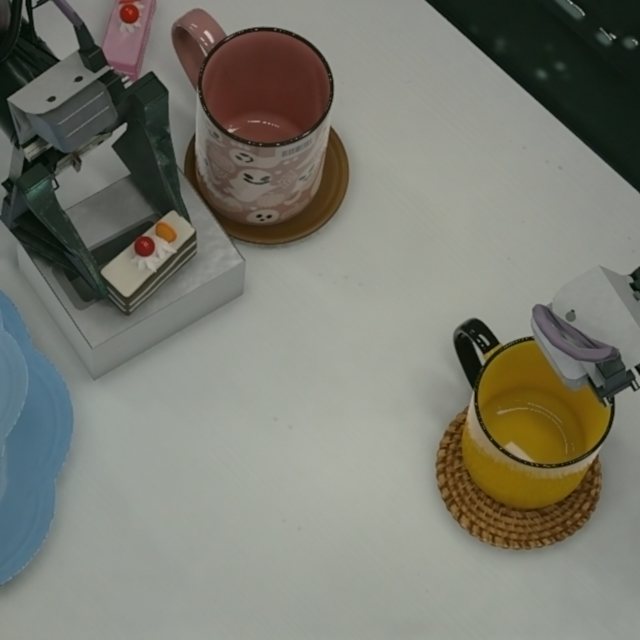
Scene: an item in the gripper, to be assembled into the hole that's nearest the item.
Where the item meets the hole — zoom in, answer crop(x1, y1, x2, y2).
crop(0, 130, 290, 420)
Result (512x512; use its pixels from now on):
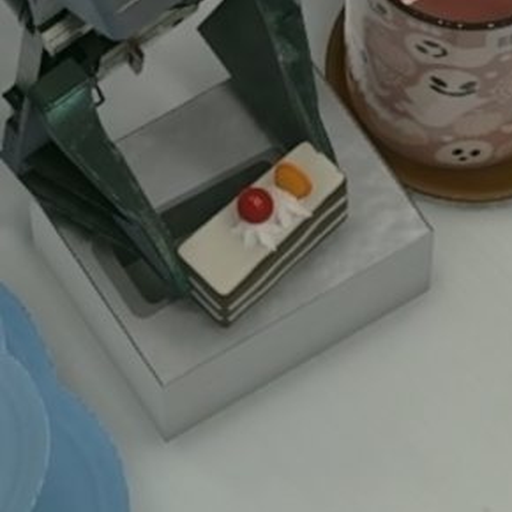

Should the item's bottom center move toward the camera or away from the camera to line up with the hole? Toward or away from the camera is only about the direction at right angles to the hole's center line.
Away

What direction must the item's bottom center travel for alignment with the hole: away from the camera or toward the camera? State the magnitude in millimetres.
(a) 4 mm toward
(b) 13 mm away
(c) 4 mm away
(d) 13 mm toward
b

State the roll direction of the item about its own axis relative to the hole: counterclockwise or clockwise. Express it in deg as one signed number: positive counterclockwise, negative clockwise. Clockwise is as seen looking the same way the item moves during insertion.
+12

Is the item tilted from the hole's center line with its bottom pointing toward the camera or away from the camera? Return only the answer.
Away

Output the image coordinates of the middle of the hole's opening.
(207, 229)

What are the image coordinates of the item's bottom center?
(264, 252)

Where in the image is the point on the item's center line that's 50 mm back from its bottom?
(263, 197)

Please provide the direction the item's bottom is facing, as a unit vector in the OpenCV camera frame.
[-0.06, 0.37, 0.93]

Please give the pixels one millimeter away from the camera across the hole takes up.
2.5

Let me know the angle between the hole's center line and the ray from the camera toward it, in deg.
25°

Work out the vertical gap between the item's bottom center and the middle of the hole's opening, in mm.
6 mm

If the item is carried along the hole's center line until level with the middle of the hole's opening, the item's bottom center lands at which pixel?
(264, 259)
